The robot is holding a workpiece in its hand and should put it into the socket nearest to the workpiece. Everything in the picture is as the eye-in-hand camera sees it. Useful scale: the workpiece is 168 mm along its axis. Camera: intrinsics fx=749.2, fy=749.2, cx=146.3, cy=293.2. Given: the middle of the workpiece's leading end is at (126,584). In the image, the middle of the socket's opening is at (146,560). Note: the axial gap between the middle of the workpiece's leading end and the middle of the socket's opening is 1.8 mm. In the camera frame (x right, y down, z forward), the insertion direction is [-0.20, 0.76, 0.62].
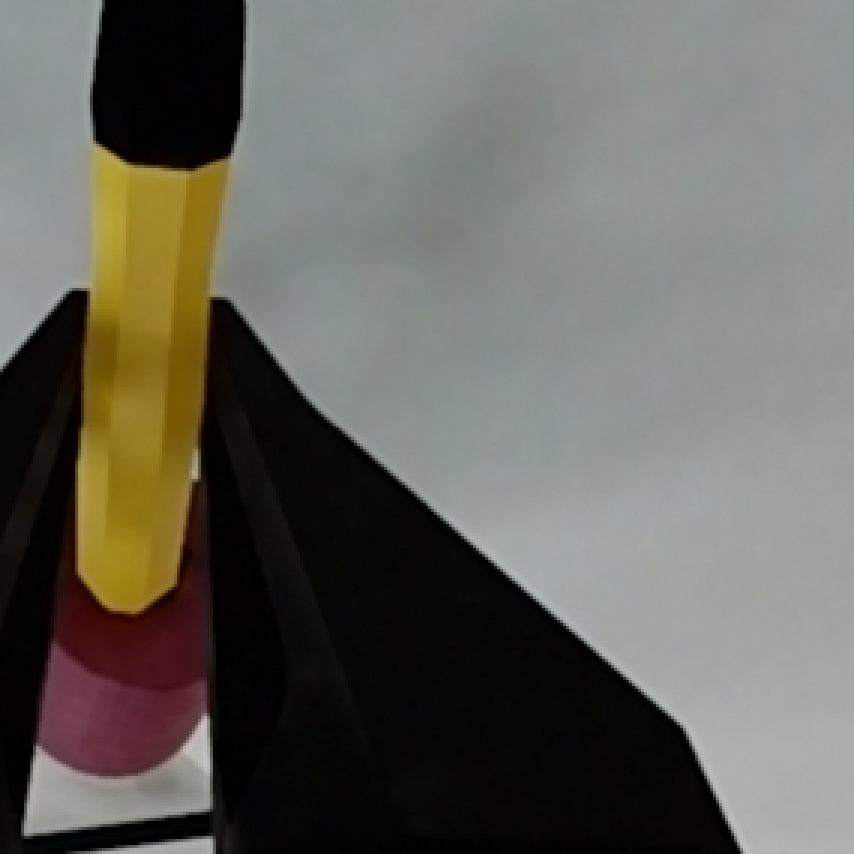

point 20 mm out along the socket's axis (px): (166,503)
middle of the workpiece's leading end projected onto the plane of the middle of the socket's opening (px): (125,589)
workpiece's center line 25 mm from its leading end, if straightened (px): (152,510)
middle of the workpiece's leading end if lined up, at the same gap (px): (147,556)
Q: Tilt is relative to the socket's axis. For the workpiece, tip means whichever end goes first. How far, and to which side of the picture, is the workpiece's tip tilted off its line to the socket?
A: 8° to the right
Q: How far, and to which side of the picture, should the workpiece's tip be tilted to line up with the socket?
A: 8° to the left
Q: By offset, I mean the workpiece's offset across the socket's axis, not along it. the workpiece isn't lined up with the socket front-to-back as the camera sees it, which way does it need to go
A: back, away from the camera
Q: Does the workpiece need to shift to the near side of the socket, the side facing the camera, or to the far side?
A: far
